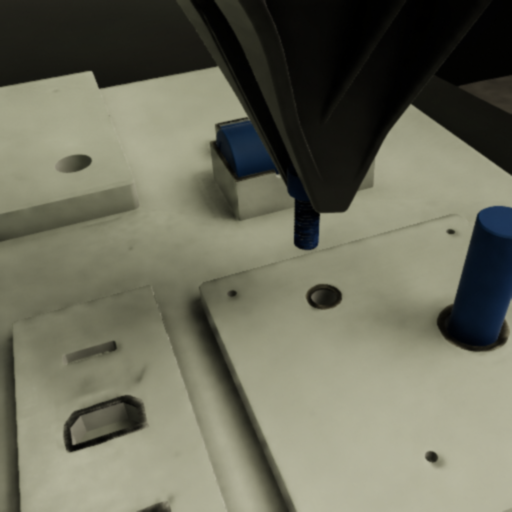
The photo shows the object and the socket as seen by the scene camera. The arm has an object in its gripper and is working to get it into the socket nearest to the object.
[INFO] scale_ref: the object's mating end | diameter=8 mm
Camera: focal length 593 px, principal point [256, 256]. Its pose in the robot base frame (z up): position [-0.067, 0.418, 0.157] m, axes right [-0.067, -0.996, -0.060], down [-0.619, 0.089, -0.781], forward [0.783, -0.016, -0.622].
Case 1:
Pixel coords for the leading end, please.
[306, 243]
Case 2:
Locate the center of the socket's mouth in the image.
[323, 296]
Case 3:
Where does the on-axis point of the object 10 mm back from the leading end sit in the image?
[307, 218]
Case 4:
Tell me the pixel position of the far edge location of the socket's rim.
[323, 287]
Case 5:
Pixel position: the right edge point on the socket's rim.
[336, 296]
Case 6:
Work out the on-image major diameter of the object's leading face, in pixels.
25
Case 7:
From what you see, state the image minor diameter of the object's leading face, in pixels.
15
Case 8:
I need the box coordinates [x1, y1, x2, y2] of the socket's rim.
[311, 288, 336, 305]
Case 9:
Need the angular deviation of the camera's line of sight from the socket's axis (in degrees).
47
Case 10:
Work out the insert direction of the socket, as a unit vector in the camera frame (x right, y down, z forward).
[0.06, 0.78, 0.62]
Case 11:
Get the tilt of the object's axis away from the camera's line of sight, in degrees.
54
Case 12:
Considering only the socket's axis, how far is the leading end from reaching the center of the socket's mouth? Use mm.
23.2 mm
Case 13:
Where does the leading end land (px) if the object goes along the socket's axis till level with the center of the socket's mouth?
[306, 296]
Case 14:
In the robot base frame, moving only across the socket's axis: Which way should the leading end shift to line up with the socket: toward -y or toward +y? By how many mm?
5.9 mm -y
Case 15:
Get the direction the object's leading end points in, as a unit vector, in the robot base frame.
[-0.01, 0.03, -1.00]
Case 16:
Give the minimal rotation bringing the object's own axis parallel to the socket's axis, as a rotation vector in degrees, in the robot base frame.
[-2, -1, 0]
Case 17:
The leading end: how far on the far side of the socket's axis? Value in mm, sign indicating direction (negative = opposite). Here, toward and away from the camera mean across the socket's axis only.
0.1
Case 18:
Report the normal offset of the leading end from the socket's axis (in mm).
6.0
